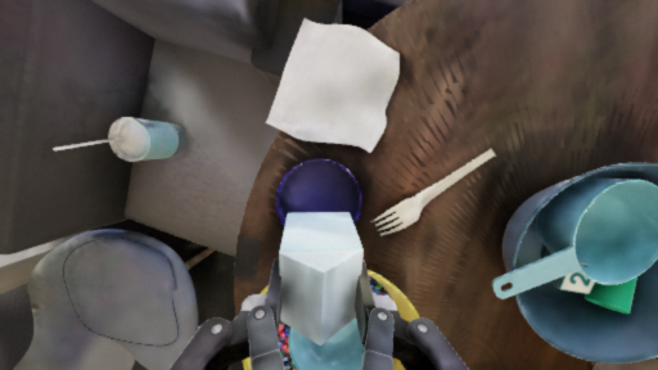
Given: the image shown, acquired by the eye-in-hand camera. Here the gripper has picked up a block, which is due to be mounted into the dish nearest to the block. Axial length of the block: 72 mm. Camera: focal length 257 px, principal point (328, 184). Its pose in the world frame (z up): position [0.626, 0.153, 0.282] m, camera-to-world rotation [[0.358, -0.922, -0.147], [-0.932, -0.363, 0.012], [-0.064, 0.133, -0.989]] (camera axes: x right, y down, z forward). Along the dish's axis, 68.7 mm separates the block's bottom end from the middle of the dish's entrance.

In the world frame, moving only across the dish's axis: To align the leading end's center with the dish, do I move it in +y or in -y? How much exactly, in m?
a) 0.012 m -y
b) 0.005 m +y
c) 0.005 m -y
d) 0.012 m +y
d
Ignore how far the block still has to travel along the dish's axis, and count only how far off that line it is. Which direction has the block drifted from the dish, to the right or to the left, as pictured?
It has drifted to the right.
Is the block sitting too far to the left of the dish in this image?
No
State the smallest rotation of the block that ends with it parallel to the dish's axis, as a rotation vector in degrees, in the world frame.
[-13, 7, 0]
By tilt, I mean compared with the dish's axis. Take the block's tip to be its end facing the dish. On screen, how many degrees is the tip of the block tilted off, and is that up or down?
11°, up
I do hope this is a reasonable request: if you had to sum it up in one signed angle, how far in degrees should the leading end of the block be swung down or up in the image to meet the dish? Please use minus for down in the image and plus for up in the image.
-11°
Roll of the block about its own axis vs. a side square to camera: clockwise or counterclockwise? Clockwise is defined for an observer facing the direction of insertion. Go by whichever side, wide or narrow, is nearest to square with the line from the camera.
Clockwise
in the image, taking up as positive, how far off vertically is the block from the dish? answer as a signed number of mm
-17 mm
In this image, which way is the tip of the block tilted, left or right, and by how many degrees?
Left, 9 degrees
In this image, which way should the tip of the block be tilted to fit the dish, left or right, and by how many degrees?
Right, 9 degrees
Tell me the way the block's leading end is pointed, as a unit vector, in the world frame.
[0.13, 0.22, -0.97]
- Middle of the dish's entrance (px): (318, 202)
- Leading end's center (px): (317, 240)
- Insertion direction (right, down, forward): [0.06, -0.13, 0.99]
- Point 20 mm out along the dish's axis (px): (316, 206)
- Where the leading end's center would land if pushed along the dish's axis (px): (324, 218)
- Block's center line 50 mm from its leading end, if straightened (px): (308, 269)
